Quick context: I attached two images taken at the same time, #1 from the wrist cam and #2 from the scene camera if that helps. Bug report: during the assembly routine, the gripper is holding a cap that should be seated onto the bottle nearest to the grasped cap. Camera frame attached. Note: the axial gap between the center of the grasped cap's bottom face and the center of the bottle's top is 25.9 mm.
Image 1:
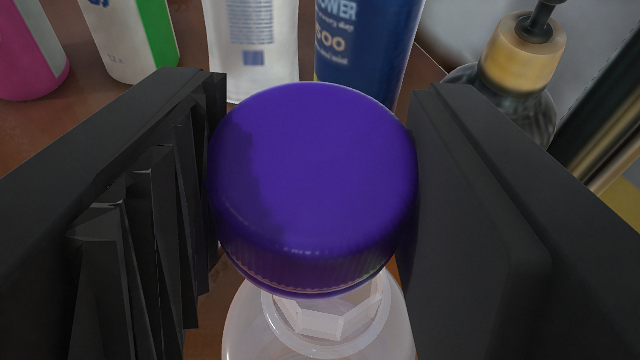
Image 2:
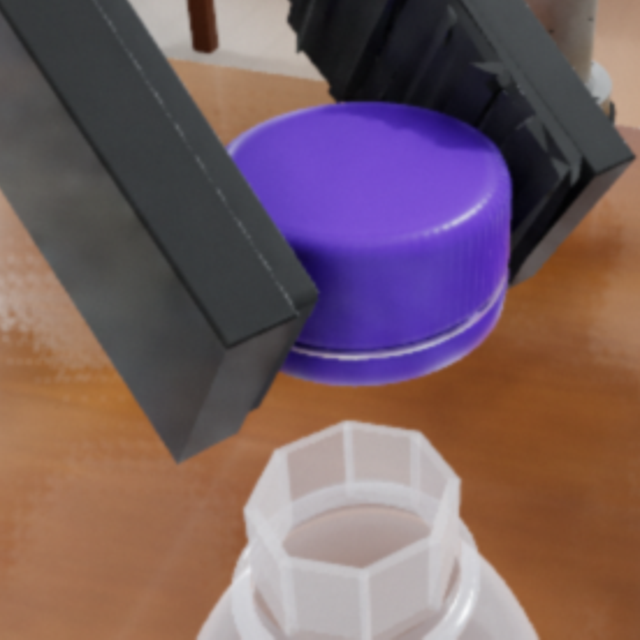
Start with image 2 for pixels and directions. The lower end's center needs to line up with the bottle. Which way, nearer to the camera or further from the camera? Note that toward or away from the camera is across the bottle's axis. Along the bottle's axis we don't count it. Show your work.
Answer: Image 2: lower end at (368, 292), bottle at (355, 492)
Image 1: lower end at (309, 214), bottle at (329, 265)
Let g be the gap along the axis, d the offset away from image 2's camera, and s the offset to the right in image 2
s ≈ 2.4 mm
In image 2 it looks 21.0 mm out along the axis: 0.67 g + 0.74 d - 0.01 s = 21.0
In image 1 it looks 7.7 mm out along the axis: 0.41 g - 0.81 d + 0.43 s = 7.7
Solving: g = 26.0 mm, d = 4.9 mm
Answer: nearer
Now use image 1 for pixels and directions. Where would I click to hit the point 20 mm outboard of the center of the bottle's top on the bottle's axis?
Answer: (335, 219)
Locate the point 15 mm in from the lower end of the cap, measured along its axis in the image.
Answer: (313, 160)
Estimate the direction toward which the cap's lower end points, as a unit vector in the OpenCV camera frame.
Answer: [-0.06, 0.55, 0.83]
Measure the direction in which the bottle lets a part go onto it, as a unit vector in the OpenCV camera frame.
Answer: [-0.04, 0.55, 0.83]
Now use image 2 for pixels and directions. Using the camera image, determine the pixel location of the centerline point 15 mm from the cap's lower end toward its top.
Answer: (362, 175)
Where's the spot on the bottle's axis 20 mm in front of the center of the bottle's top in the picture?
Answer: (348, 365)
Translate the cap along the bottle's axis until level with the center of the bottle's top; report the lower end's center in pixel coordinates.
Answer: (374, 460)
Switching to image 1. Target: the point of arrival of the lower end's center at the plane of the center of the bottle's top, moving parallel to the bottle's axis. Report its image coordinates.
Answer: (306, 276)
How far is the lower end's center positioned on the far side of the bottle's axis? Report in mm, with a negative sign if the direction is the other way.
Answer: -2.9
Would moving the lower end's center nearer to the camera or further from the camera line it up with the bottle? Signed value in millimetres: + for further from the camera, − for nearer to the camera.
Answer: 2.9
